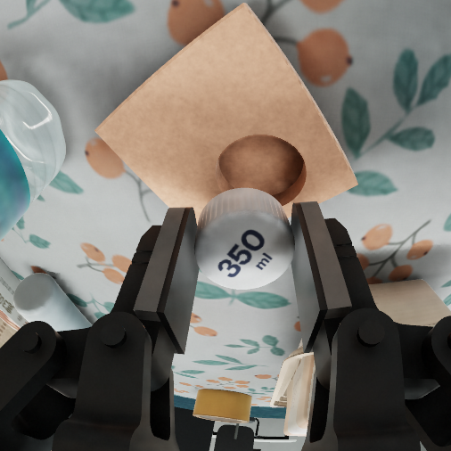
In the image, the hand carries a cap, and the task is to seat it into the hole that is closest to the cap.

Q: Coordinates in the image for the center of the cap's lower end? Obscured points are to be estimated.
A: [242, 228]
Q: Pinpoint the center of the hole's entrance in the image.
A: [260, 176]
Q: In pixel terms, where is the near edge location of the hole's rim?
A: [263, 134]
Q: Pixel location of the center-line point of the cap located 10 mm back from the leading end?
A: [244, 246]
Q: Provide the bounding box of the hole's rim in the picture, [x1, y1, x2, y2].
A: [215, 134, 306, 210]
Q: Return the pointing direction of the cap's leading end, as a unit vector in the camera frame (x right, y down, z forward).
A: [0.04, -0.38, 0.93]
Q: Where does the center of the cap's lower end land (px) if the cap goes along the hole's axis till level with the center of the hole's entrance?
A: [246, 197]
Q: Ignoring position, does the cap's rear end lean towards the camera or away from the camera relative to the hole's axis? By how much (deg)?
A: 13° towards
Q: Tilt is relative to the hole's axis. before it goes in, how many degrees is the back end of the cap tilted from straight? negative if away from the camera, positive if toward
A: +13°
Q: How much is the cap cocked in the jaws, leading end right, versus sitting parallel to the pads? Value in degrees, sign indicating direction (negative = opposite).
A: -4
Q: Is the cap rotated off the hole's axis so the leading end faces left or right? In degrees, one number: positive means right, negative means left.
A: -7
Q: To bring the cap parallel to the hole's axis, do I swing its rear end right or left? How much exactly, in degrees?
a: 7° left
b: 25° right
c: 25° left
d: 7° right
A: a
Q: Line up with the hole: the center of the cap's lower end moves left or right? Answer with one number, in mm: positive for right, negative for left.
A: 4.7
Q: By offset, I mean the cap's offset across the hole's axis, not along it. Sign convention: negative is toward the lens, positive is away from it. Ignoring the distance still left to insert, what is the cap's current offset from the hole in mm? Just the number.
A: 10.3
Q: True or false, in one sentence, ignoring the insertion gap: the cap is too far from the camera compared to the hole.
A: True, it is too far from the camera.
